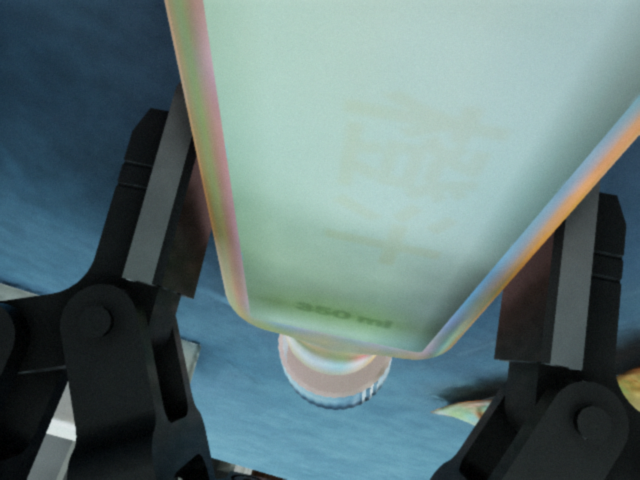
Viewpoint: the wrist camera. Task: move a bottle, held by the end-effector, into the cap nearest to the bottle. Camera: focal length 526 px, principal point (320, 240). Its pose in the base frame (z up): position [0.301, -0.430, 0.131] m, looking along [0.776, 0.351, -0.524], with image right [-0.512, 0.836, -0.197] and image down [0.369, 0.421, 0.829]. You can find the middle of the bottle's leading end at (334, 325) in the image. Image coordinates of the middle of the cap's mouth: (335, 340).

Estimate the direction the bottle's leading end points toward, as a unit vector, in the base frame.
[0.89, 0.46, -0.03]
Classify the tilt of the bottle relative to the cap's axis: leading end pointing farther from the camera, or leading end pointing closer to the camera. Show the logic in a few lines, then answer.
If it were straight, the bottle would be seen about 23° from end-on
It's seen about 21° from end-on
Its rear end leans 23 - 21 = 2° closer to the camera, so its leading end points farther from the camera
Answer: farther
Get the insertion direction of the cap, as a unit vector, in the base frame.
[0.83, 0.56, 0.00]
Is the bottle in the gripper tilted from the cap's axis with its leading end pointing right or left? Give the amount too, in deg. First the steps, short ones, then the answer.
Leading end at (334, 325)
50 mm back along its center line: (353, 252)
If it were straight, that would be at (330, 244)
The difference has a component of 22.3 px right
At about 4.06 px/mm, that's 22.3 / 4.06 = 5.5 mm
Its rear end leans asin(5.5 / 50) = 6° that way, so its leading end points left
Answer: left, 6°
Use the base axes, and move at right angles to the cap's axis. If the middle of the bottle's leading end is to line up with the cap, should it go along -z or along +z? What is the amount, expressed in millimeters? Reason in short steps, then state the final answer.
Move right ≈ 0.1 mm, along [-0.54, 0.81, -0.22]
Move farther from the camera ≈ 0.1 mm, along [0.12, -0.19, -0.97]
z: 0.1 × -0.22 + 0.1 × -0.97 = -0.1 mm
Answer: -z, 0.1 mm
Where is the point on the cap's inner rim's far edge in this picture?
(333, 292)
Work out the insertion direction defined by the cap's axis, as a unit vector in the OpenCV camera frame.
[0.04, 0.54, 0.84]
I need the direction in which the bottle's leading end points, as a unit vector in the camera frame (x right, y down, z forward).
[-0.07, 0.50, 0.86]
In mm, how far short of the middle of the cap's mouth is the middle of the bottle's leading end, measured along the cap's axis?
13.2 mm
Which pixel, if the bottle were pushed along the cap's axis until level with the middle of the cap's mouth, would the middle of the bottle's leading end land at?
(335, 340)
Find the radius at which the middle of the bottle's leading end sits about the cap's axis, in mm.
0.1 mm
